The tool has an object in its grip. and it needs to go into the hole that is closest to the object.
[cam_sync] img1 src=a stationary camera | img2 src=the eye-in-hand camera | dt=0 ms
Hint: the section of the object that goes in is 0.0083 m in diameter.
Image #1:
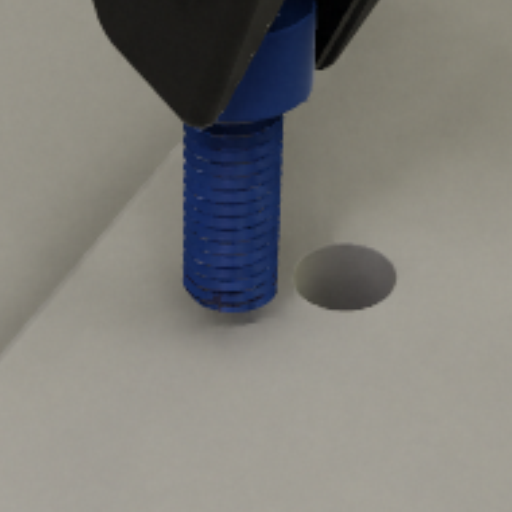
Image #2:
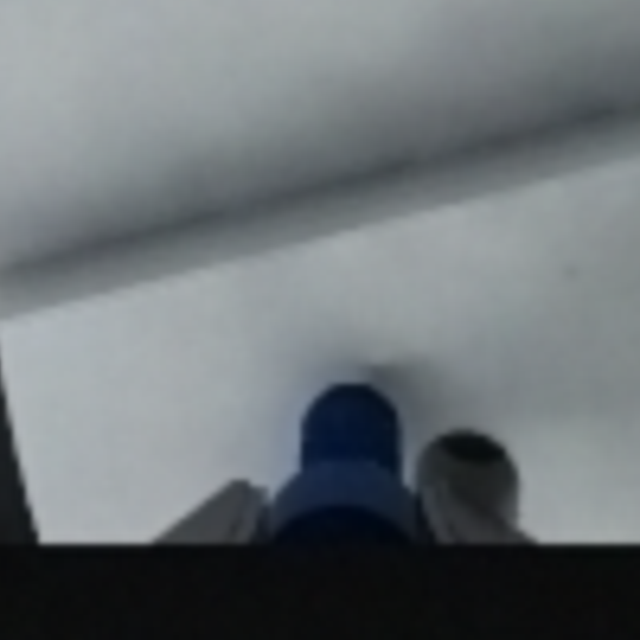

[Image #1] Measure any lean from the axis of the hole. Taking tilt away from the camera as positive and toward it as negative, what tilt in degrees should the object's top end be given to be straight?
-5.3°

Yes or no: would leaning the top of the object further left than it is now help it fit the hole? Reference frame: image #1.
yes

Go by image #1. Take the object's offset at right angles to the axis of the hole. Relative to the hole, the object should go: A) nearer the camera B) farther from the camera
B

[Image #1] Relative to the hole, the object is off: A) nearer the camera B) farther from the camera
A

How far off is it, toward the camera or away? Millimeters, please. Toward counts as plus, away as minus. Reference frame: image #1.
+3.5 mm

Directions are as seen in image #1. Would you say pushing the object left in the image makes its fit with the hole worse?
Yes
